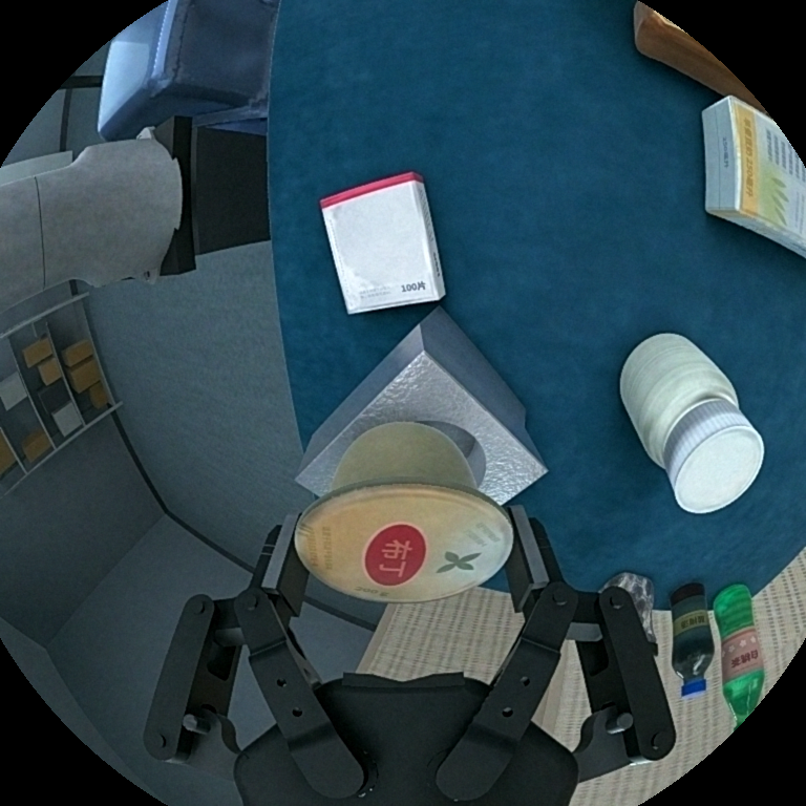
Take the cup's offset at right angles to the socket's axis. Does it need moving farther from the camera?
Yes.

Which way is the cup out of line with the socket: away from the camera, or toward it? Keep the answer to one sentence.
It is out of line toward the camera.

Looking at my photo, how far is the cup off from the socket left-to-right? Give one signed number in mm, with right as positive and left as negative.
-11 mm

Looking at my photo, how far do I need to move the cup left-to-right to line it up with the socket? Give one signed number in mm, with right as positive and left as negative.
+11 mm

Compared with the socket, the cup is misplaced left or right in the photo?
Left

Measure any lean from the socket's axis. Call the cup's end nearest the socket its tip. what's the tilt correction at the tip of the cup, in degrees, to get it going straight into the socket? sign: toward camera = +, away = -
-2°

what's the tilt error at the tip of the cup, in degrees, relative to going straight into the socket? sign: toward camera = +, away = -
+2°
